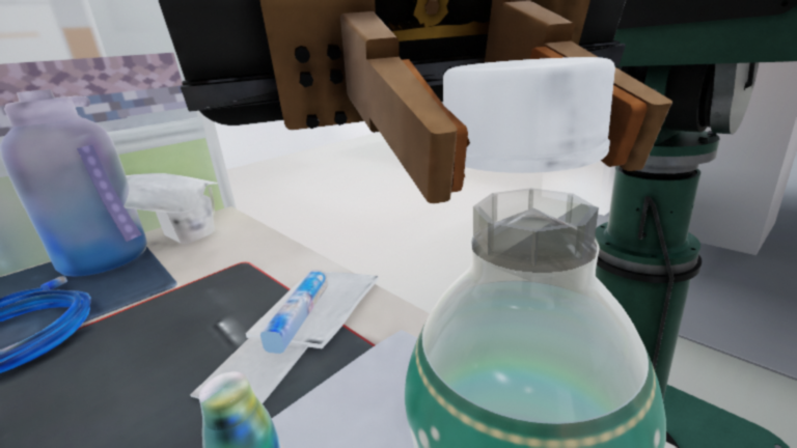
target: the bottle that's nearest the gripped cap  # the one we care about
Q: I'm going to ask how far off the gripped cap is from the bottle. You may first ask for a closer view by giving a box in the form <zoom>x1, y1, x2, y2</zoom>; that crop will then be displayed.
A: <zoom>350, 10, 680, 340</zoom>
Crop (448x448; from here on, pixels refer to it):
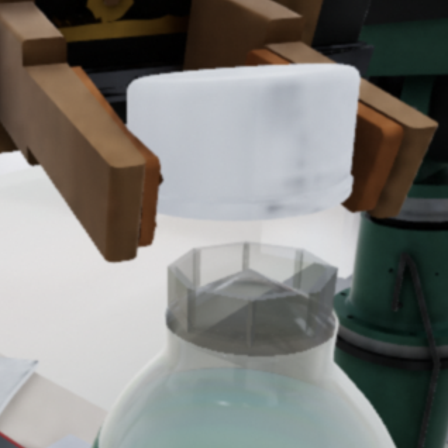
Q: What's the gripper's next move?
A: Shift the gripped cap 0.0029 m to the right and 0.0034 m away from the viewer. Then push it straight on.
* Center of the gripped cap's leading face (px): [232, 191]
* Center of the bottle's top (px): [249, 267]
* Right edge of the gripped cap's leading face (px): [349, 191]
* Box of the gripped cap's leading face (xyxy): [125, 169, 350, 222]
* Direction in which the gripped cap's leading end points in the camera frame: [0.07, 0.92, 0.39]
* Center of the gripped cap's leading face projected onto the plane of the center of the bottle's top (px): [229, 274]
